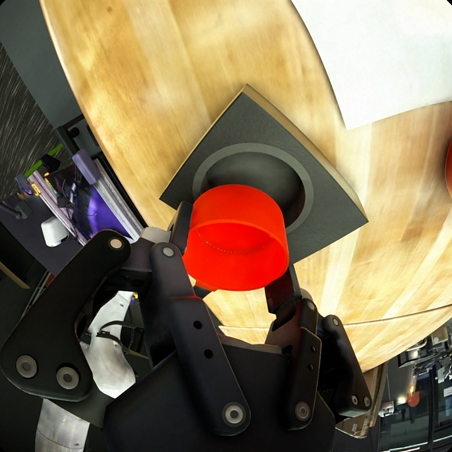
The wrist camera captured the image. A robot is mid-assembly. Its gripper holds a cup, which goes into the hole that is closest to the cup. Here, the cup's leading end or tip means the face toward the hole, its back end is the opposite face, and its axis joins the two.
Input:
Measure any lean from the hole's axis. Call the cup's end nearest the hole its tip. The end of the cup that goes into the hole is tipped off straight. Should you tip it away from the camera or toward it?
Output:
toward
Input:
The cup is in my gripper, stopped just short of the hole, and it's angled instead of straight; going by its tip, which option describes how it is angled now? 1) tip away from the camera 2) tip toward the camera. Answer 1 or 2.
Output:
1
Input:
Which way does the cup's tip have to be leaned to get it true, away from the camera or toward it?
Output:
Toward
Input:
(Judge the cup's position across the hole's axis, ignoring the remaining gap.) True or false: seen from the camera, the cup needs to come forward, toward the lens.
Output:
True
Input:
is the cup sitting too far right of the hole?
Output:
no
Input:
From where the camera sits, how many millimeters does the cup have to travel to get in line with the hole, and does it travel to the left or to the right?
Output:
7.6 mm, to the right
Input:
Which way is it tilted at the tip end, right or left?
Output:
left
